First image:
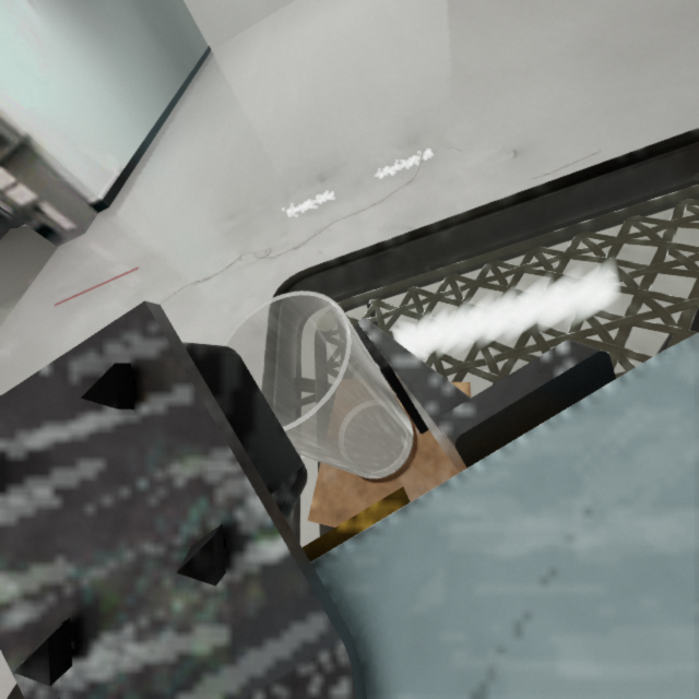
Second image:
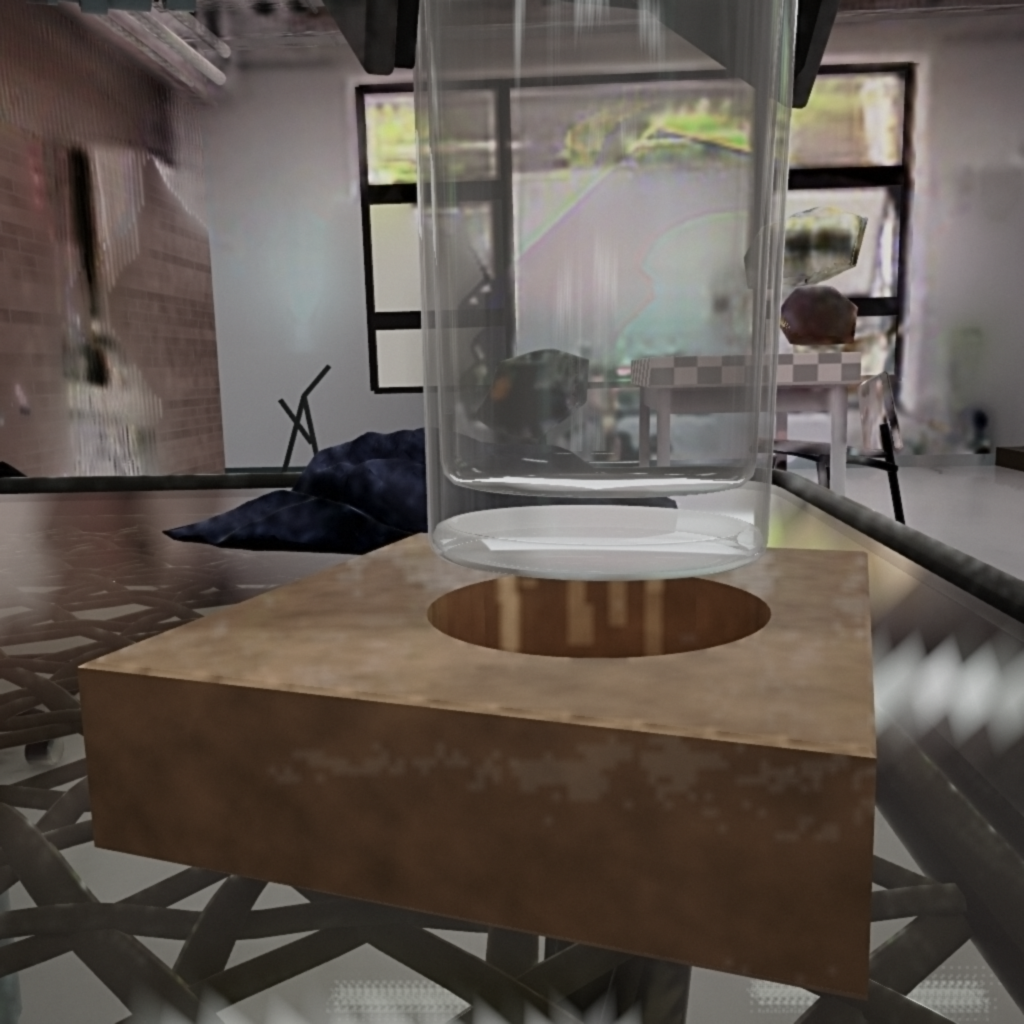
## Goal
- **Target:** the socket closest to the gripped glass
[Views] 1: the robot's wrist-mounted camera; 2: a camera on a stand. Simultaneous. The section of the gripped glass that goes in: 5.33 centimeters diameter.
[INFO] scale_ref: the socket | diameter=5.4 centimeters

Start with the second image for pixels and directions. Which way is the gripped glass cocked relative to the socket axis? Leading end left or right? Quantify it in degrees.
1° left
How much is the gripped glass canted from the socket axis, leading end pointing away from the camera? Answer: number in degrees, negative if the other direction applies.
-2
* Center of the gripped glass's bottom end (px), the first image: (375, 437)
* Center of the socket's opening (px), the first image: (378, 441)
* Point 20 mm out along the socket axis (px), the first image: (370, 432)
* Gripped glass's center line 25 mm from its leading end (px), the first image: (363, 427)
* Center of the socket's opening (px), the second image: (596, 606)
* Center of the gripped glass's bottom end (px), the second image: (595, 552)
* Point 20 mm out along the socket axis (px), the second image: (594, 482)
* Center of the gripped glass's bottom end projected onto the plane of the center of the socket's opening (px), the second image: (595, 606)
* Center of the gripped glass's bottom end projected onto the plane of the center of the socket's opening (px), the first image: (378, 441)
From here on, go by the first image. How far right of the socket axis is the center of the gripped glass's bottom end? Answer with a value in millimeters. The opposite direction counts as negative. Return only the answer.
0.0
